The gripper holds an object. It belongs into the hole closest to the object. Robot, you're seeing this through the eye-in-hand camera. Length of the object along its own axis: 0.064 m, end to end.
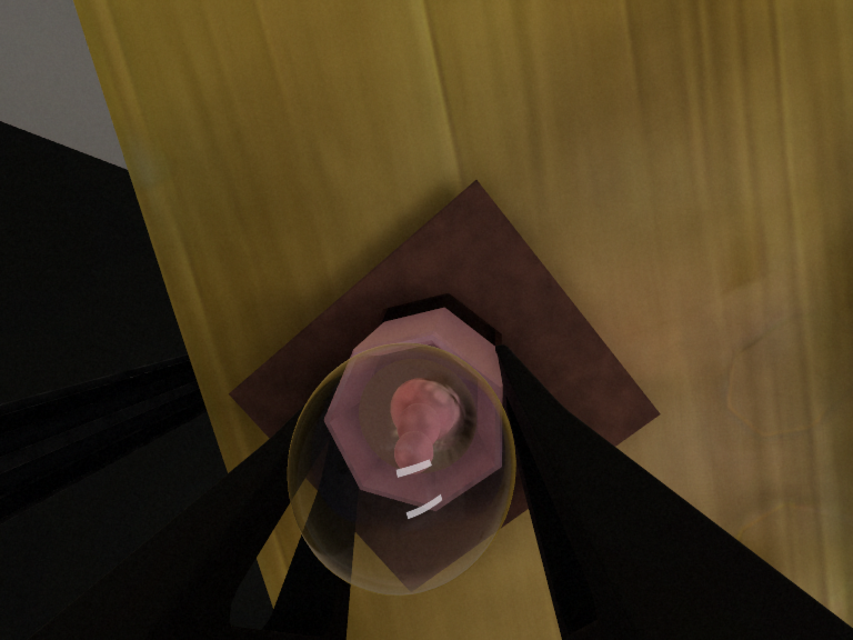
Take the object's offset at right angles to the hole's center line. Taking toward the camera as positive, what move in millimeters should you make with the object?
2.4 mm
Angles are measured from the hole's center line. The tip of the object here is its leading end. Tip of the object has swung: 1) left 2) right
2
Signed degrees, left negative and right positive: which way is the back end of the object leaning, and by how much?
-5°
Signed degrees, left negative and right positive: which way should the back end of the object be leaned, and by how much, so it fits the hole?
+5°
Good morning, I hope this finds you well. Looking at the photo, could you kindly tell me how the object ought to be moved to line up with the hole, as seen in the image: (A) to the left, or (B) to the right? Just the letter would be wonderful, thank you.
B
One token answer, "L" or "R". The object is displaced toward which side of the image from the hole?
L
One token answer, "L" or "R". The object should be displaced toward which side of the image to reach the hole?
R
